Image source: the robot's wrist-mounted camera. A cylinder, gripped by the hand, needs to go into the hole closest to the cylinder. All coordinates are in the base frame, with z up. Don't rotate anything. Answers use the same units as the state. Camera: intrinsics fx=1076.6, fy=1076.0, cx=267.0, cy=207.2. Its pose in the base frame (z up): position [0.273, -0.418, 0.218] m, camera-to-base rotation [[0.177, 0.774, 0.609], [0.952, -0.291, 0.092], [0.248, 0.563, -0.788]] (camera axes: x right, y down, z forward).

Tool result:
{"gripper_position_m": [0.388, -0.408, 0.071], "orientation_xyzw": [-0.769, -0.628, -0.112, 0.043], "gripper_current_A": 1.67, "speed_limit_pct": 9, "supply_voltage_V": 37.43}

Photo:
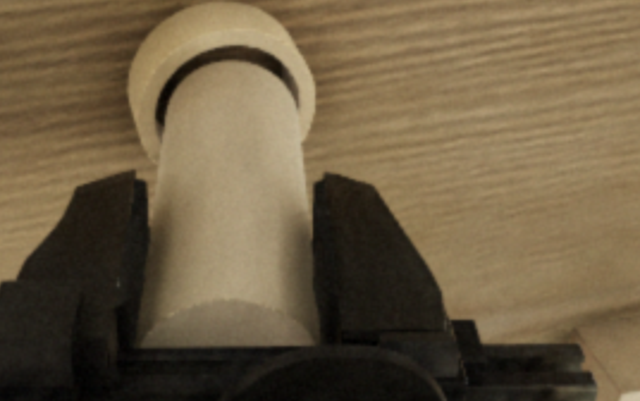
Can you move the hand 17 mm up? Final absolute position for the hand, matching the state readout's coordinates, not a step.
[0.388, -0.408, 0.088]

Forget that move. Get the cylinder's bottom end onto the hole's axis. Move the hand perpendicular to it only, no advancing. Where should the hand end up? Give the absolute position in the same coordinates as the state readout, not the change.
[0.388, -0.408, 0.071]
